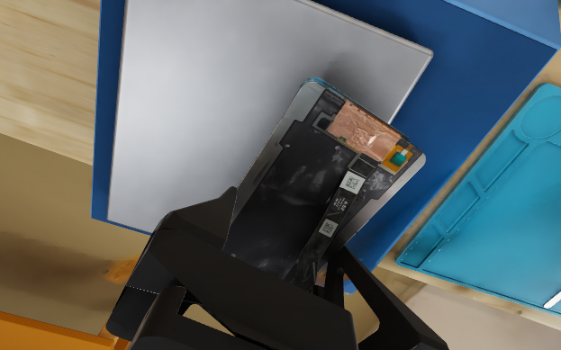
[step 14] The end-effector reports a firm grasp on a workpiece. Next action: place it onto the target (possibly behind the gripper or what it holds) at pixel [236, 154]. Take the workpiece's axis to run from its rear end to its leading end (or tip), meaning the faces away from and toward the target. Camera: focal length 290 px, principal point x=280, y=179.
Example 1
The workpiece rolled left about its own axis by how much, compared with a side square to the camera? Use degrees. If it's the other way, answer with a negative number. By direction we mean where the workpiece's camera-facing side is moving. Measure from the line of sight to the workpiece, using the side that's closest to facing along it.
-29.4

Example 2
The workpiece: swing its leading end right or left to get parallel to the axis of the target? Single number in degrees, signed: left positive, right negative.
-1.0

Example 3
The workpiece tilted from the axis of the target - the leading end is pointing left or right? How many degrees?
Left, 1.0 degrees

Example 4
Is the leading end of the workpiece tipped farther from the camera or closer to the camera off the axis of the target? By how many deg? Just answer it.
Farther, 1.2 degrees

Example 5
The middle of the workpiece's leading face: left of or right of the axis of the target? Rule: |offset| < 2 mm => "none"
Right

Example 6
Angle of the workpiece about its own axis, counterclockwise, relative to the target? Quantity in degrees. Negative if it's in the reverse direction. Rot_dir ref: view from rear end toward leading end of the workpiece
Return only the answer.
-9.9

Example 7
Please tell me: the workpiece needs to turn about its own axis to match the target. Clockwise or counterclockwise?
Counterclockwise

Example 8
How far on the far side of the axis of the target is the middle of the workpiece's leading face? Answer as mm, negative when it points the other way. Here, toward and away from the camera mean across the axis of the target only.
22.4

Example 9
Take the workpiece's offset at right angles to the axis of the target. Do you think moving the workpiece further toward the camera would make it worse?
No

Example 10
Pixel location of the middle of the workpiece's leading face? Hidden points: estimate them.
x=286, y=224

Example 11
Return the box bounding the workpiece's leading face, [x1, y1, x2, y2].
[180, 71, 432, 314]

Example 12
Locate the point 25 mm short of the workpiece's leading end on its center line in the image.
x=284, y=254

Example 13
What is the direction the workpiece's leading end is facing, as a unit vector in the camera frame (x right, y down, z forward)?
[0.05, -0.50, 0.86]

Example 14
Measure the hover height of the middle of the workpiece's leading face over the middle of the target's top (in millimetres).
28.4 mm

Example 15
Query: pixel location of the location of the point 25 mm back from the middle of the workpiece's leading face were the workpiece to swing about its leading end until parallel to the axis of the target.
x=283, y=254

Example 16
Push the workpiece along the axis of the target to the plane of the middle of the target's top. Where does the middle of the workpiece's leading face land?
x=288, y=197
